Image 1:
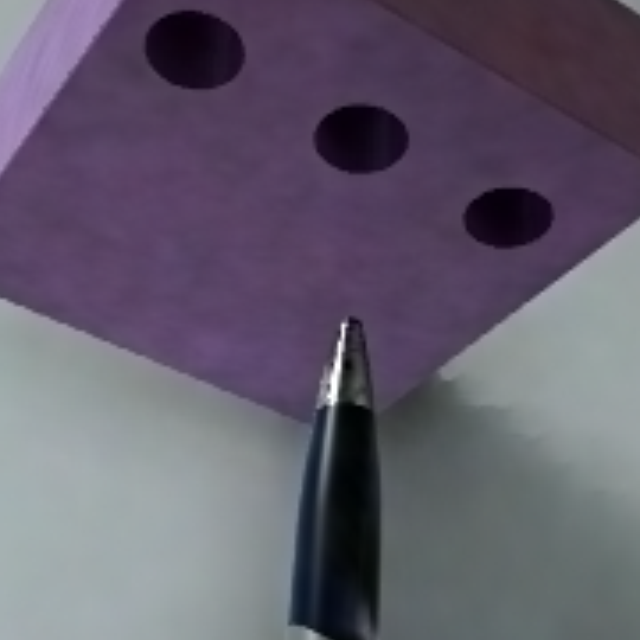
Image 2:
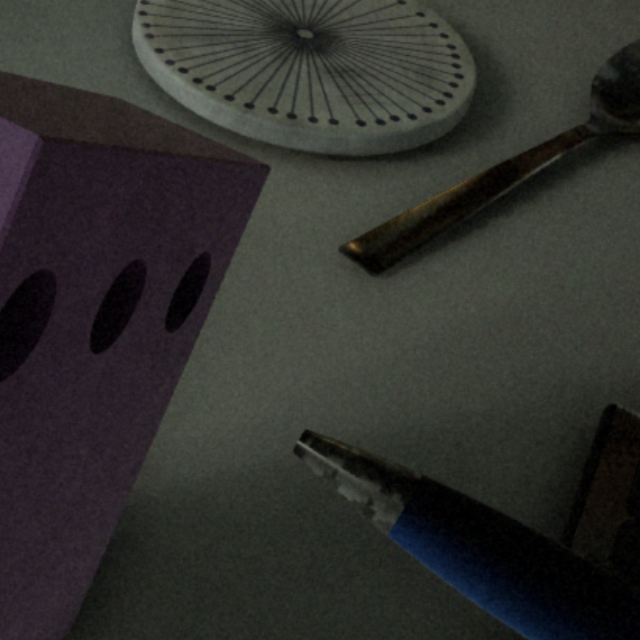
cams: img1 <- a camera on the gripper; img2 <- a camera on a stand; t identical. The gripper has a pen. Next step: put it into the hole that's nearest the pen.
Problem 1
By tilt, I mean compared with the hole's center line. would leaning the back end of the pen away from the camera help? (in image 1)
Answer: no
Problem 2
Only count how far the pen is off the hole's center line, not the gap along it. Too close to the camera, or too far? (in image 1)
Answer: Too far.
